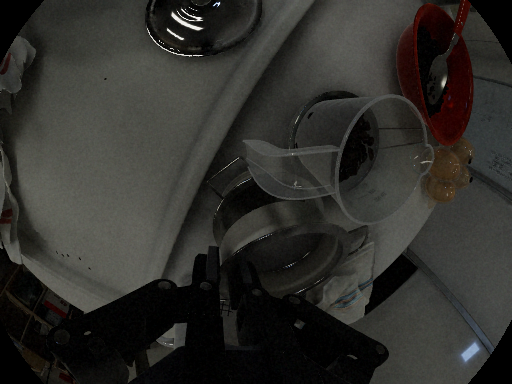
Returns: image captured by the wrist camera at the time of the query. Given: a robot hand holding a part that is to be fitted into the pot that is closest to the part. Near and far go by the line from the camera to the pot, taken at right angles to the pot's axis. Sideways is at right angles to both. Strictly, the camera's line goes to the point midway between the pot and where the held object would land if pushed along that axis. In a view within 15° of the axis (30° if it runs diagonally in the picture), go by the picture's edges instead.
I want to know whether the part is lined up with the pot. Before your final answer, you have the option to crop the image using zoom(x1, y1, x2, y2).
zoom(170, 140, 370, 340)
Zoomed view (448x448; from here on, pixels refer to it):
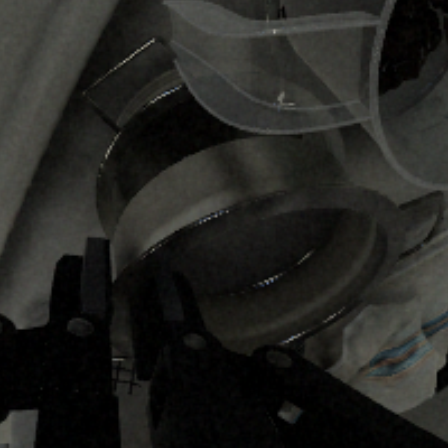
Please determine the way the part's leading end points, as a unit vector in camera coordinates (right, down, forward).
[-0.22, -0.58, 0.78]
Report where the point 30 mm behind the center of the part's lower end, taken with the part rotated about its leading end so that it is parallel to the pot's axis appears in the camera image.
(261, 292)
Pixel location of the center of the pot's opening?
(228, 196)
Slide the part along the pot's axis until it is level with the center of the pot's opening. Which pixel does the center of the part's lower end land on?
(223, 200)
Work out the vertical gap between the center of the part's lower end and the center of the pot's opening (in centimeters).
1.7 cm
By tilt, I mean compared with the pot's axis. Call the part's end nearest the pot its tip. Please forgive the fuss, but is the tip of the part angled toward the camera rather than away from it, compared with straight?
Yes
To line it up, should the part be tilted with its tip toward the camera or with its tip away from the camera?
Tilt it 10.9° with its tip away from the camera.
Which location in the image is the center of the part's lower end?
(235, 229)
